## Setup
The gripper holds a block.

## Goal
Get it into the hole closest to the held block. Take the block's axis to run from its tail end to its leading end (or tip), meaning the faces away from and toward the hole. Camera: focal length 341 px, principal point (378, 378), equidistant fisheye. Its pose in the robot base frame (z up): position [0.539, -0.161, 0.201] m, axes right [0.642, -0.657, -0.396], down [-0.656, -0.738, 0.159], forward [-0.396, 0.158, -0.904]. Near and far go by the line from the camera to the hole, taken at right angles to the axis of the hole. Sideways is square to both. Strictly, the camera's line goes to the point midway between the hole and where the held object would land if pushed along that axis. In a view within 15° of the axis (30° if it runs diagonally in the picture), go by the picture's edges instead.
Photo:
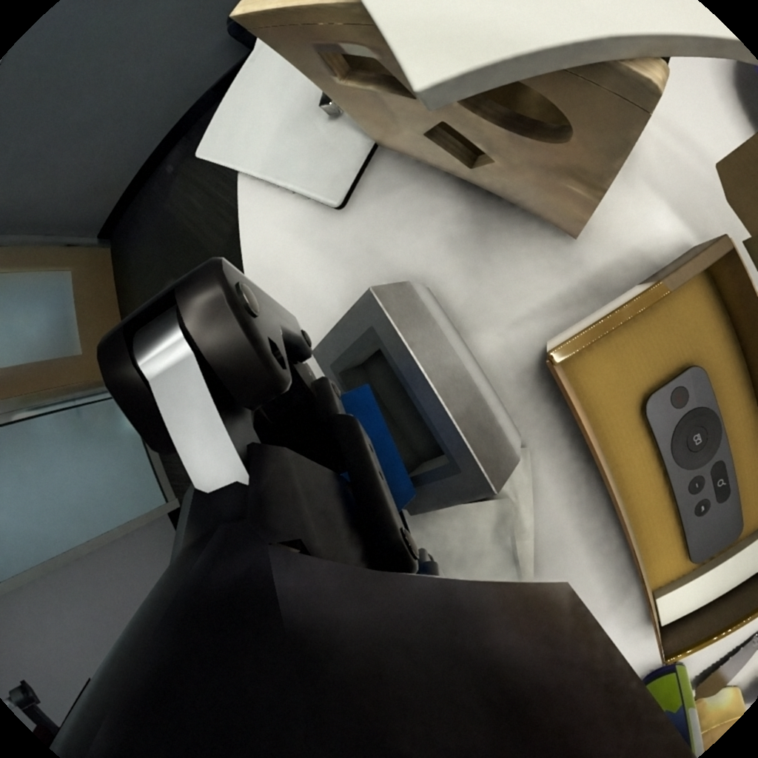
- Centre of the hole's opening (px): (389, 415)
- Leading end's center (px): (371, 446)
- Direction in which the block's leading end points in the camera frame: [0.53, -0.23, 0.81]
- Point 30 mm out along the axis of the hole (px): (345, 442)
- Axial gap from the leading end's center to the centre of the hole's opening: 4.9 mm
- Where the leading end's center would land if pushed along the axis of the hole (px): (377, 442)

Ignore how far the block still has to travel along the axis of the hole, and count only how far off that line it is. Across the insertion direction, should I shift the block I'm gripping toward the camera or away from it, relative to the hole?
I should shift it toward the camera.

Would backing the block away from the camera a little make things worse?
Yes

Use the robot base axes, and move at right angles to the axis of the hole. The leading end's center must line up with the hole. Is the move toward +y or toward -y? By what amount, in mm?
+y, 5.5 mm

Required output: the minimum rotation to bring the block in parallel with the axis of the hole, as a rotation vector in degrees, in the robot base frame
[-2, -9, 0]

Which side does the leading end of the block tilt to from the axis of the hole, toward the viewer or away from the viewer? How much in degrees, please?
Away, 9.2°

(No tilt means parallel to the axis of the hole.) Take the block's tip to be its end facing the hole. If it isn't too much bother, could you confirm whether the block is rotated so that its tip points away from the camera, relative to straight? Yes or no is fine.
Yes

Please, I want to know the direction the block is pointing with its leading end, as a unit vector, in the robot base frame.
[0.17, -0.05, -0.98]

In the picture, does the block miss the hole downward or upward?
It misses downward in the picture.

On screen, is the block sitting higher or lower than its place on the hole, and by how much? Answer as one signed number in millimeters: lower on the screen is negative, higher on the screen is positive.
-7.8 mm

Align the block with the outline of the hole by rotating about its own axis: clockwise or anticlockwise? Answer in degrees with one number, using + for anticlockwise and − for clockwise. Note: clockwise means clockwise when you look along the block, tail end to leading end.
9.9

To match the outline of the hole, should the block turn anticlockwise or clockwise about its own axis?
Anticlockwise

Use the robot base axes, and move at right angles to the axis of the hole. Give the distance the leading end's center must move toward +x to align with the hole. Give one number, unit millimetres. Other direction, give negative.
18.0

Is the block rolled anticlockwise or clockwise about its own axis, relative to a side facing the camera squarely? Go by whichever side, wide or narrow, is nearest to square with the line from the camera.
Clockwise
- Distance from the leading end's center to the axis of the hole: 19.7 mm
